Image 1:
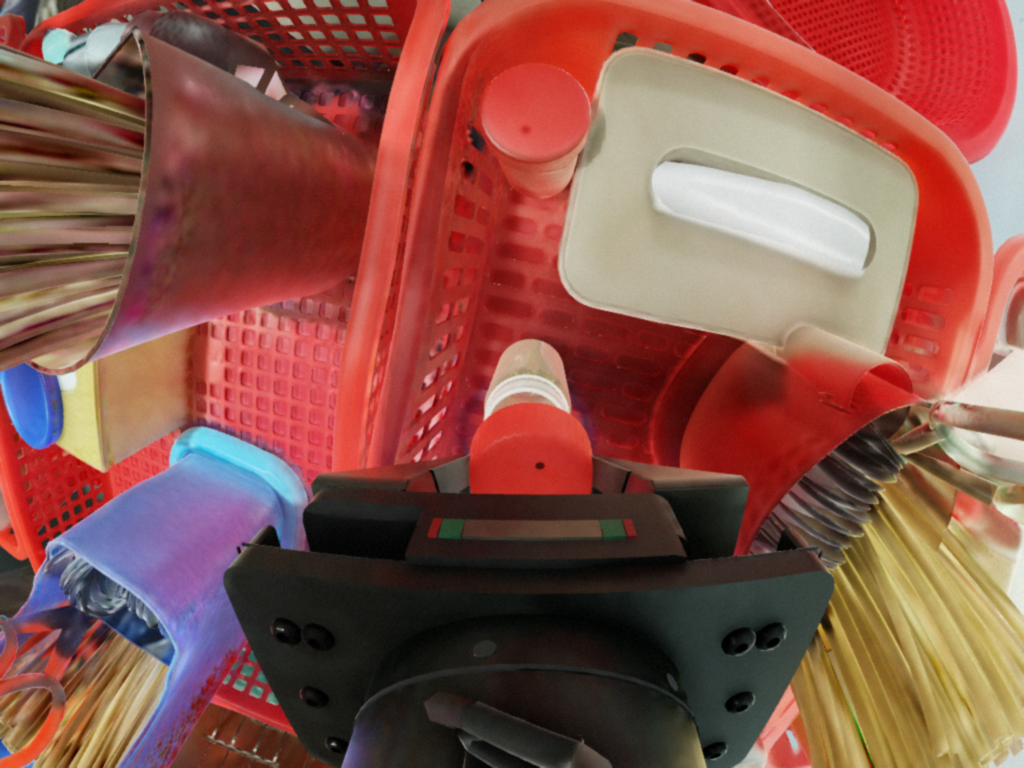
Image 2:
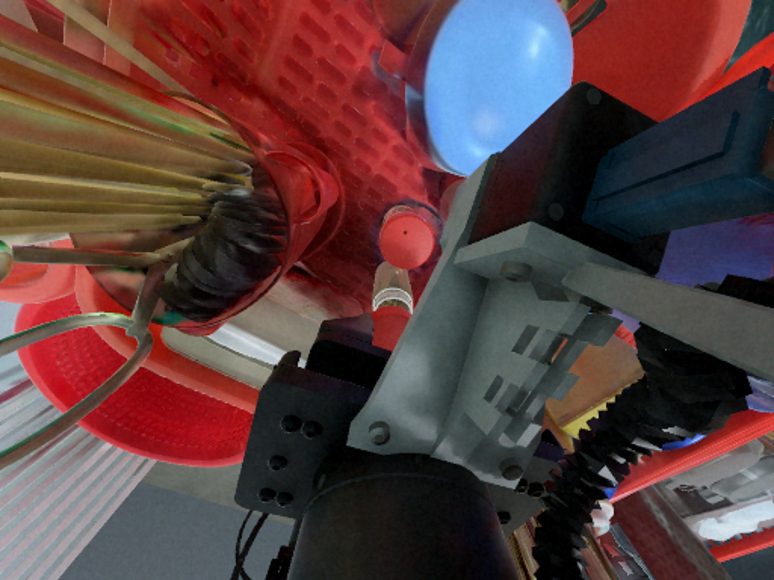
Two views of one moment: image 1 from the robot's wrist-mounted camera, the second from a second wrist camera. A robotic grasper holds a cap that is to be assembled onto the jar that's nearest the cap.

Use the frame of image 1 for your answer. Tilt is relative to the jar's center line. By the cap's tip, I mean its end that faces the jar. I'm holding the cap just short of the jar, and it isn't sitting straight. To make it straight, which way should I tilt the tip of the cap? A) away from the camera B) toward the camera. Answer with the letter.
A

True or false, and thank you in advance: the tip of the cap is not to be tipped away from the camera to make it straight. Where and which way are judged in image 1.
False

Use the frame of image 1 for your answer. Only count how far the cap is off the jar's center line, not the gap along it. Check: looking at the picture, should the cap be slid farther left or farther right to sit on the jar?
Farther left

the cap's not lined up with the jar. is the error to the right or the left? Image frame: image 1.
to the right

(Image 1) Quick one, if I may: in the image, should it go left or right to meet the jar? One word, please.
left
